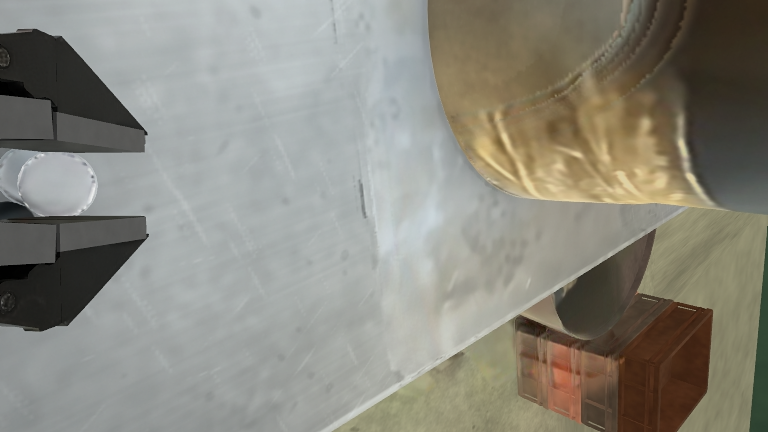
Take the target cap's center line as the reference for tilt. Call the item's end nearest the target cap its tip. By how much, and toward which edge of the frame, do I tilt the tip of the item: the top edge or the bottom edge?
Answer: 6° toward the top edge

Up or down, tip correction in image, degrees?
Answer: Up 6°

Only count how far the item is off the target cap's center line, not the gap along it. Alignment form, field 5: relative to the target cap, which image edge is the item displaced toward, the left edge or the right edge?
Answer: Right edge

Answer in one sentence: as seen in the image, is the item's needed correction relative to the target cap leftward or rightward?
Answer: Its needed correction is leftward.

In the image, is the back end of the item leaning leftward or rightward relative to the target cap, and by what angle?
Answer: Leftward, 17°

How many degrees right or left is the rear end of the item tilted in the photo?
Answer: 17° left.
